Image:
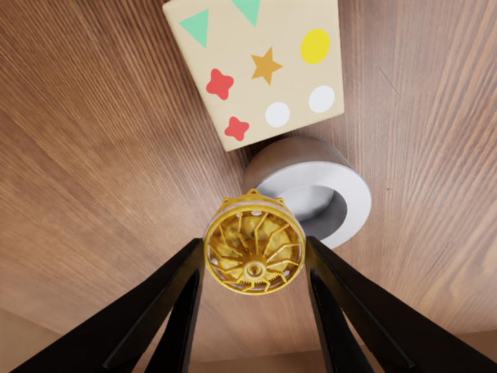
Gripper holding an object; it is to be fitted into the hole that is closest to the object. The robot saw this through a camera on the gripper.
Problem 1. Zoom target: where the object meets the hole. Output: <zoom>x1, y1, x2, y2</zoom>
<zoom>70, 63, 380, 373</zoom>
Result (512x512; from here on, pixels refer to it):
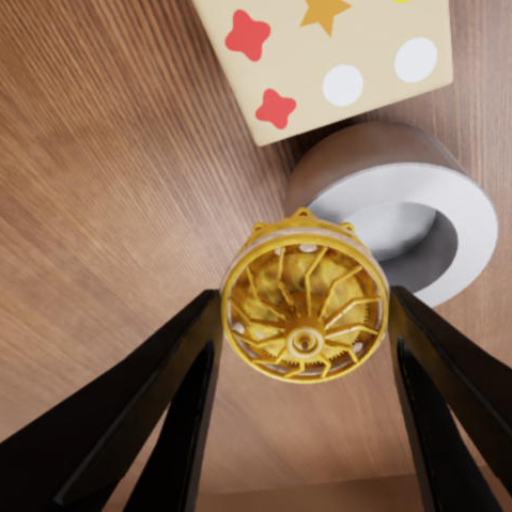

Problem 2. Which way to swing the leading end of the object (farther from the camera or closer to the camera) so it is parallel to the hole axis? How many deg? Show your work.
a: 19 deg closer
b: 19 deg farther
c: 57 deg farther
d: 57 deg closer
If it were straight, the object would be seen about 47° from end-on
It's seen about 28° from end-on
Its back end leans 47 - 28 = 19° closer to the camera, so its leading end points farther from the camera
Final answer: a

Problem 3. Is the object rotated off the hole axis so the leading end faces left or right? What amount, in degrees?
3 deg left

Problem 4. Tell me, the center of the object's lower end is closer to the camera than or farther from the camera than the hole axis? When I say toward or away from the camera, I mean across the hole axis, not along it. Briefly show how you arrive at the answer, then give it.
Leading end at (303, 274), hole at (388, 256)
Gap along the axis ≈ 10.0 mm
Pushed straight in, it lands at (302, 254)
Its miss has a component of 17.1 px closer to the camera
Scale that way ≈ 1.87 px/mm
Offset = 17.1 / 1.87 = 9.1 mm
Final answer: Closer
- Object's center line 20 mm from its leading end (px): (303, 306)
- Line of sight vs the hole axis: 47 deg
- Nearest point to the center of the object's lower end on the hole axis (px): (395, 276)
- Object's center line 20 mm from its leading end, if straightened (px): (305, 322)
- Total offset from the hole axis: 33.4 mm
